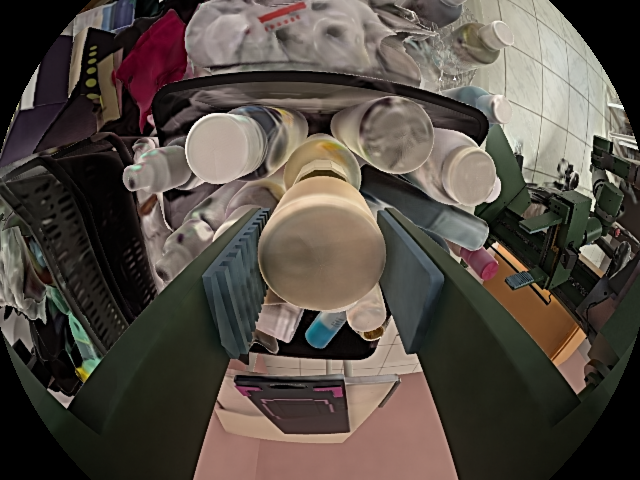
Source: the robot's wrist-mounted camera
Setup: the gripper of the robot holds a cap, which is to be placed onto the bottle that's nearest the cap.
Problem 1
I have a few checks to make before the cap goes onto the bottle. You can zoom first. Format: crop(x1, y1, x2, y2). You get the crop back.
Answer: crop(240, 140, 400, 300)
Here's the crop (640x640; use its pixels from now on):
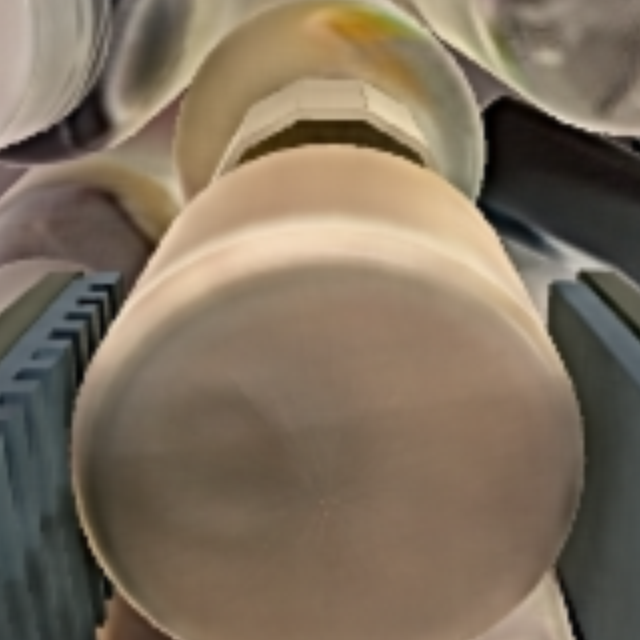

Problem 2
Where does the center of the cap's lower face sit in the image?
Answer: (331, 333)

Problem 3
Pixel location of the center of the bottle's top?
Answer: (330, 234)

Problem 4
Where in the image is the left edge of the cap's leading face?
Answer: (142, 338)

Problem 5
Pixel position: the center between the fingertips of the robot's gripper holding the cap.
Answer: (331, 395)

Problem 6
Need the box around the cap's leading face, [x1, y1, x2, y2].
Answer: [142, 144, 519, 495]

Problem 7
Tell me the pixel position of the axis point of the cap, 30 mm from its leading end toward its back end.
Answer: (333, 482)

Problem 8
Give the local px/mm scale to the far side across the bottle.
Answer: 7.3

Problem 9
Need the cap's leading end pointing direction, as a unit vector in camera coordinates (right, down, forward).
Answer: [0.00, -0.43, 0.90]

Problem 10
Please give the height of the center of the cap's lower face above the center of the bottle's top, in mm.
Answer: 27.2 mm

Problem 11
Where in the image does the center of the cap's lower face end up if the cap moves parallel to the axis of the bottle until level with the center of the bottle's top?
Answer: (329, 249)

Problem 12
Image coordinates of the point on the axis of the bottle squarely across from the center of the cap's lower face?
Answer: (332, 314)

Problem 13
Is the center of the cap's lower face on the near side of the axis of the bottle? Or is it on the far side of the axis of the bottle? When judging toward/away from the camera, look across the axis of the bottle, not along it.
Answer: Far side

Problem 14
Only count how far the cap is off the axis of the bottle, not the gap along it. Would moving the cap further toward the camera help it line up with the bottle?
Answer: Yes

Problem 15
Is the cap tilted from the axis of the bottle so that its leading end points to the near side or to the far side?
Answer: Far side

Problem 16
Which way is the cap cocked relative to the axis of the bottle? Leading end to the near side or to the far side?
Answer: Far side

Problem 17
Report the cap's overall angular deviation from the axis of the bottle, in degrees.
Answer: 2 deg
